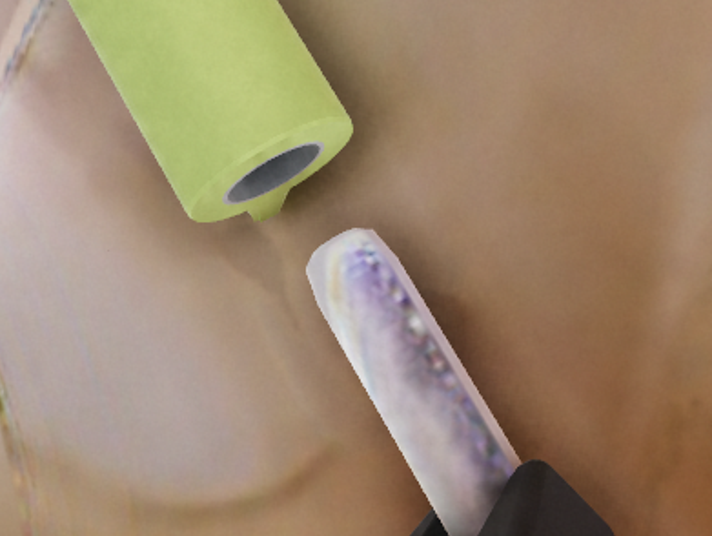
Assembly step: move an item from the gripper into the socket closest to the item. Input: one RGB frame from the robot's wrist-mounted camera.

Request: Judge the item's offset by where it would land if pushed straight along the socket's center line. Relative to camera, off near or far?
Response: Far
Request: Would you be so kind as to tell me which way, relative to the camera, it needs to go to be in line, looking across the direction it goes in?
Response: Toward the camera
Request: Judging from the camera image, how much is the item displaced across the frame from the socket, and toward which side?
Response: 2 mm toward the right
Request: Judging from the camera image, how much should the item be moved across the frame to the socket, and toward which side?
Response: 2 mm toward the left
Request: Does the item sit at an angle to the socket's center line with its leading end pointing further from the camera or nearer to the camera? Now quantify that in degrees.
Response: Further, 4 degrees
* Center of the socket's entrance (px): [274, 173]
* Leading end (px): [335, 242]
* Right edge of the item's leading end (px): [369, 222]
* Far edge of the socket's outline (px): [281, 184]
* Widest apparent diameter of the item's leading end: 79 px
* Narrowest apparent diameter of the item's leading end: 16 px
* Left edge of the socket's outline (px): [228, 200]
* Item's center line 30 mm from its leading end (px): [460, 456]
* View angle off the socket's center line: 75 degrees
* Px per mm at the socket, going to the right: 7.9
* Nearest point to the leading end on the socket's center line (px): [318, 249]
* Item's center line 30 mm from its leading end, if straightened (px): [460, 453]
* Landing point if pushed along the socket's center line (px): [292, 169]
